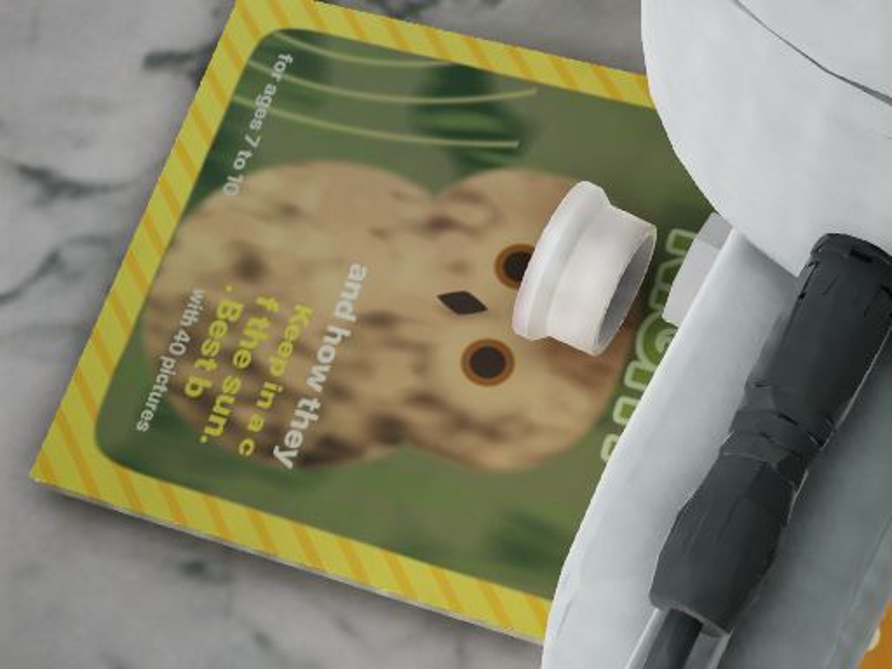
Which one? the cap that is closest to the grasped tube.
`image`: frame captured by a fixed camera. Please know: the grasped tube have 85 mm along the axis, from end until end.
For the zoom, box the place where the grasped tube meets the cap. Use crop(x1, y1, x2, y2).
crop(500, 70, 830, 400)
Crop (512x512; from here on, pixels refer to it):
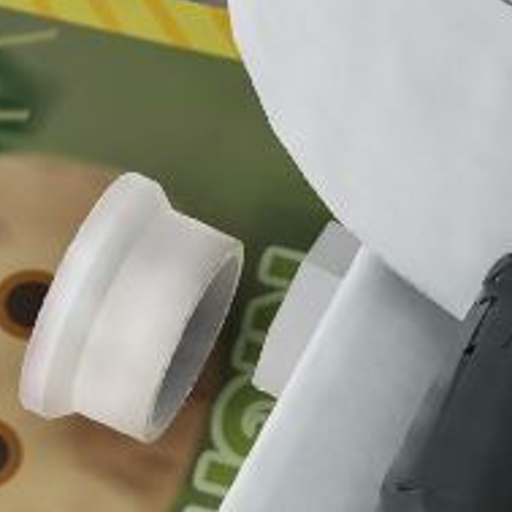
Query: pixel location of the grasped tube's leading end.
(293, 306)
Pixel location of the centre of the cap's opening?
(195, 343)
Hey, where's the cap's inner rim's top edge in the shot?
(237, 254)
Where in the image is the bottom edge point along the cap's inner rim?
(154, 432)
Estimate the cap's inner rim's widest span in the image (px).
195 px
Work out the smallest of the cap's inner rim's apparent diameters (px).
31 px
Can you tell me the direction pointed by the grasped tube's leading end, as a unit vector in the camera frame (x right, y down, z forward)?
[-0.87, -0.42, 0.25]
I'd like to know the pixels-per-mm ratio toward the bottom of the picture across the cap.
7.7
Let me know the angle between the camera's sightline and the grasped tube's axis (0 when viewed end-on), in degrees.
82°
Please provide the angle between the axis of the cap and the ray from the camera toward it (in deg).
81°
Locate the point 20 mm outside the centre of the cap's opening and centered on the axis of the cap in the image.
(337, 407)
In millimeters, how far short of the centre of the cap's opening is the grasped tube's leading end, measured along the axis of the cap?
10.8 mm
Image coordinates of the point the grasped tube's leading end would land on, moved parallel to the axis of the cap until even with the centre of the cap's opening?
(215, 270)
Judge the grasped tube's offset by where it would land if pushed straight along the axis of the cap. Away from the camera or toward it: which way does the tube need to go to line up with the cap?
away
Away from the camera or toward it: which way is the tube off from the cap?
toward
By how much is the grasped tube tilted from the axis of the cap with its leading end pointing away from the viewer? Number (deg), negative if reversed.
0
